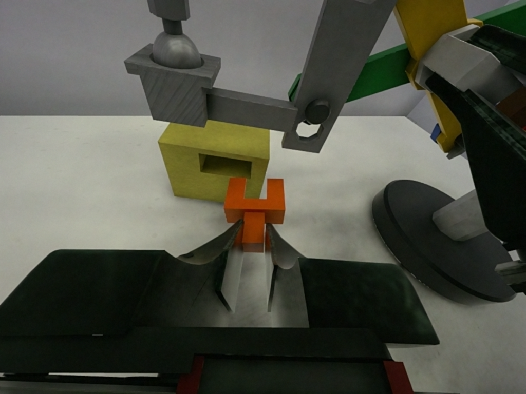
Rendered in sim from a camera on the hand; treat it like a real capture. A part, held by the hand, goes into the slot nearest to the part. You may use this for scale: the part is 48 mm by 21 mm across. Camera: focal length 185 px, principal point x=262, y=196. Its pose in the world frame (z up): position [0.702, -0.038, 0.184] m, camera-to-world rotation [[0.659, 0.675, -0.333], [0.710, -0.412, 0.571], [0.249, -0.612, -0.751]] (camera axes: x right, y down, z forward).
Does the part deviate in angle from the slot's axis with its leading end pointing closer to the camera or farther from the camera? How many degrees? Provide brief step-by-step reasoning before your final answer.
If it were straight, the part would be seen about 47° from end-on
It's seen about 46° from end-on
Its rear end leans 47 - 46 = 1° closer to the camera, so its leading end points farther from the camera
Answer: Farther, 1 degree

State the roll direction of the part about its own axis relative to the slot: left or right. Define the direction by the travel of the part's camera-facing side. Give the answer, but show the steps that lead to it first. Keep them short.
Across its leading end, its midline runs from x=231, y=185 to x=282, y=186
Matched to the slot, that would run from x=231, y=182 to x=281, y=189
So it's rolled about 10° left
Answer: Left

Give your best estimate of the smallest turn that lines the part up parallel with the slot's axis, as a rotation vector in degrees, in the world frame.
[1, 1, 0]

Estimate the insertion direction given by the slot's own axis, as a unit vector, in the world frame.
[-0.72, 0.70, 0.00]

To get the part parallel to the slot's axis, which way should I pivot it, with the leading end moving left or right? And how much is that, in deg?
0 degrees

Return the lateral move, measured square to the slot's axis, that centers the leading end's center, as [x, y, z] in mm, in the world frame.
[-22.0, -22.5, -3.3]
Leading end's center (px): x=256, y=186
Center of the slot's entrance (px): x=226, y=167
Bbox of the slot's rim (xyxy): [198, 153, 253, 179]
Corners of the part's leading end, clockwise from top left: x=229, y=177, x=283, y=178, x=281, y=194, x=232, y=192
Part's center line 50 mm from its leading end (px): x=253, y=233
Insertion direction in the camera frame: [0.02, -0.77, 0.64]
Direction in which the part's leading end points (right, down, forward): [0.03, -0.76, 0.65]
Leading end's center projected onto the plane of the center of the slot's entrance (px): x=257, y=171
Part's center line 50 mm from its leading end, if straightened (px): x=253, y=233
